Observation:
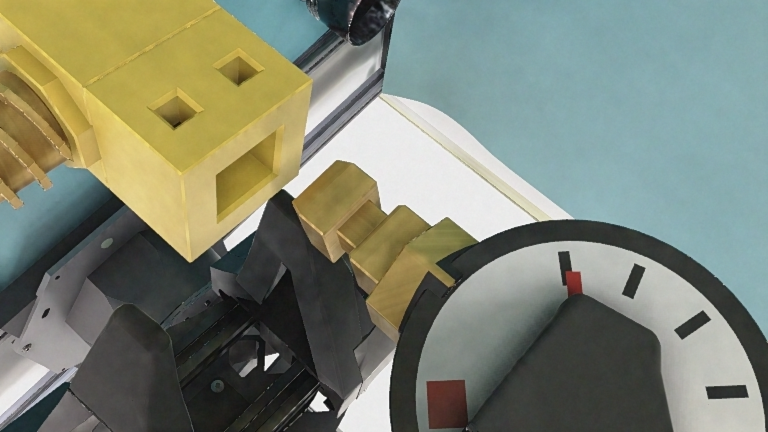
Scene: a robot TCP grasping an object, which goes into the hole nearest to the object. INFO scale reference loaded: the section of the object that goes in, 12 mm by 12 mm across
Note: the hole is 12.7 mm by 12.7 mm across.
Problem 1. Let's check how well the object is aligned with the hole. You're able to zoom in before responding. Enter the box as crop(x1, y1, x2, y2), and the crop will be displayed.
crop(100, 0, 490, 390)
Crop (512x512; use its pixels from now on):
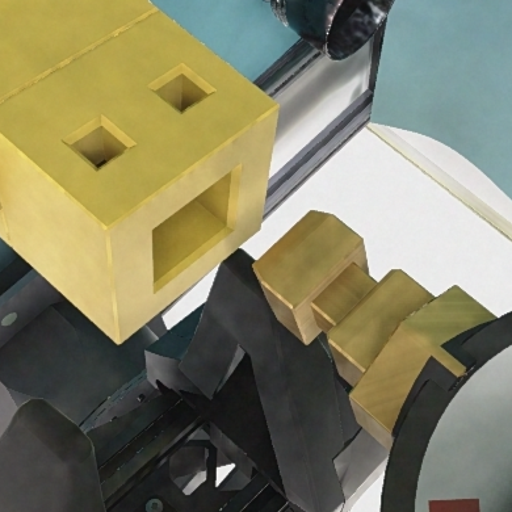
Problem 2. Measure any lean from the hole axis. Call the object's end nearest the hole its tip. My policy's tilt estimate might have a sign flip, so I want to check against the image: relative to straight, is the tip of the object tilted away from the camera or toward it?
The tip is tilted away from the camera.
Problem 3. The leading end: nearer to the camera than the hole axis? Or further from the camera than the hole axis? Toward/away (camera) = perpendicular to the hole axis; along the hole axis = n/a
Further
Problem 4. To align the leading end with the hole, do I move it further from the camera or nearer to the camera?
Nearer
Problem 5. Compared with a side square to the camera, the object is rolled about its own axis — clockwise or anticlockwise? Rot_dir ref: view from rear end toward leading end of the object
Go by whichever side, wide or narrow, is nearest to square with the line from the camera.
Clockwise
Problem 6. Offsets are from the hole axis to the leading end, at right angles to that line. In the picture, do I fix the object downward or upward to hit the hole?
Fix it downward in the picture.
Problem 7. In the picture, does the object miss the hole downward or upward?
It misses upward in the picture.
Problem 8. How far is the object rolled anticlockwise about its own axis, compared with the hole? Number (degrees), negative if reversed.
15
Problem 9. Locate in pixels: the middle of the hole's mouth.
x=196, y=230
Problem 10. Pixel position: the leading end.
x=287, y=254
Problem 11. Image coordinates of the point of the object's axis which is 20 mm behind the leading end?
x=406, y=355
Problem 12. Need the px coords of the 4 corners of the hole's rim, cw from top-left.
x=155, y=230, x=238, y=167, x=231, y=229, x=156, y=289
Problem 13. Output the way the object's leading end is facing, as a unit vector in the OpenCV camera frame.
[-0.73, -0.60, 0.33]
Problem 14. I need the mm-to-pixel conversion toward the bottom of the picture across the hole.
8.3
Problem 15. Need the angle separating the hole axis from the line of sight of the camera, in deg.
67
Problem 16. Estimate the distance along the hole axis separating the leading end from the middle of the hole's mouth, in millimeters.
9
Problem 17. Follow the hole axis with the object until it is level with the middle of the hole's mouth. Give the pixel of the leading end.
x=234, y=209
